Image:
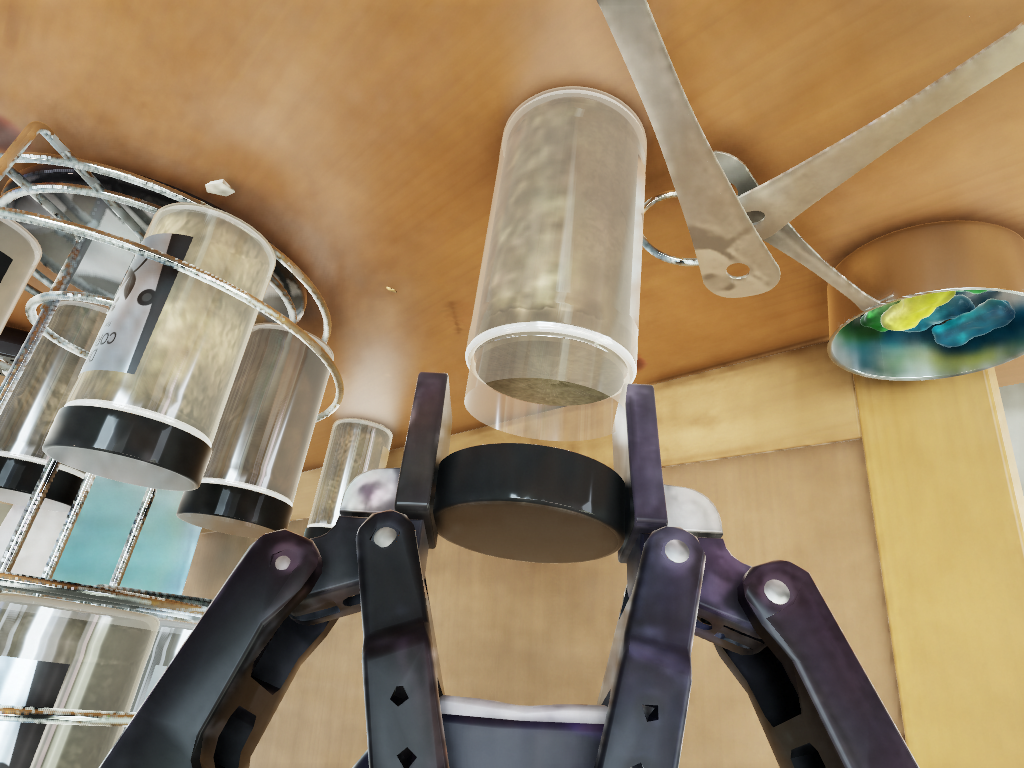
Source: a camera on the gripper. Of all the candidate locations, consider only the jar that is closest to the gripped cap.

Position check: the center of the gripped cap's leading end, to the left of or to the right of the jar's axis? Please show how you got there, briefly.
Leading end at (530, 484), jar at (548, 376)
Gap along the axis ≈ 27.5 mm
Pushed straight on, it lands at (542, 379)
Its miss has a component of 6.0 px to the left
Scale that way ≈ 3.97 px/mm
Offset = 6.0 / 3.97 = 1.5 mm
So: left
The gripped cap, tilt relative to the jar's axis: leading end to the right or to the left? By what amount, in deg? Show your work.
Leading end at (530, 484)
10 mm back along its center line: (526, 525)
If it were straight, that would be at (525, 526)
The difference has a component of 0.4 px to the right
At about 4.37 px/mm, that's 0.4 / 4.37 = 0.1 mm
Its back end leans asin(0.1 / 10) = 1° that way, so its leading end points to the left
So: left, 1°
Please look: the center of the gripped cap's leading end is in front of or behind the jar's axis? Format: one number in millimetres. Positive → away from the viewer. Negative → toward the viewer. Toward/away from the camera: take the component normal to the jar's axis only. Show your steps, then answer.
Leading end at (530, 484), jar at (548, 376)
Gap along the axis ≈ 27.5 mm
Pushed straight on, it lands at (542, 379)
Its miss has a component of 3.4 px away from the viewer
Scale that way ≈ 1.67 px/mm
Offset = 3.4 / 1.67 = 2.0 mm
So: +2.0
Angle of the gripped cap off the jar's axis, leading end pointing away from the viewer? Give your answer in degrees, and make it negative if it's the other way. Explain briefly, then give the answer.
If it were straight, the gripped cap would be seen about 75° from end-on
It's seen about 68° from end-on
Its back end leans 75 - 68 = 7° toward the viewer, so its leading end points away from the viewer
So: +7
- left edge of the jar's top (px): (475, 368)
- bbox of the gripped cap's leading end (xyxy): [436, 442, 626, 516]
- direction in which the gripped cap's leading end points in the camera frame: [0.11, -0.85, 0.51]
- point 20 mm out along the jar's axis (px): (540, 452)
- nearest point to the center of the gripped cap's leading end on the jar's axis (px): (537, 482)
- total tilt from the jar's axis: 7°
